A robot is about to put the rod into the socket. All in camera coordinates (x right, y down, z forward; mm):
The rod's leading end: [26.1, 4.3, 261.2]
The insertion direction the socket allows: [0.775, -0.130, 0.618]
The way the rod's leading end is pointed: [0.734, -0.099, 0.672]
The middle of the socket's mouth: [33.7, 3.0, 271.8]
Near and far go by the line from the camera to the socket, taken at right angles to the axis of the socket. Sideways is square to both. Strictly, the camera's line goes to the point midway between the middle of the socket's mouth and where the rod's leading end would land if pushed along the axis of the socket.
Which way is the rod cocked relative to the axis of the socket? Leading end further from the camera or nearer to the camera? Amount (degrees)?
further, 4°
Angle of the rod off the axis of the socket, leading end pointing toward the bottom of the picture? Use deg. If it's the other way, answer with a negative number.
+1
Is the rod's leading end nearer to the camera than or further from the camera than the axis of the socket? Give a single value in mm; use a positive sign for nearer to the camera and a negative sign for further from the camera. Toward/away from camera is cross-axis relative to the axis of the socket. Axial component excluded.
+3.6
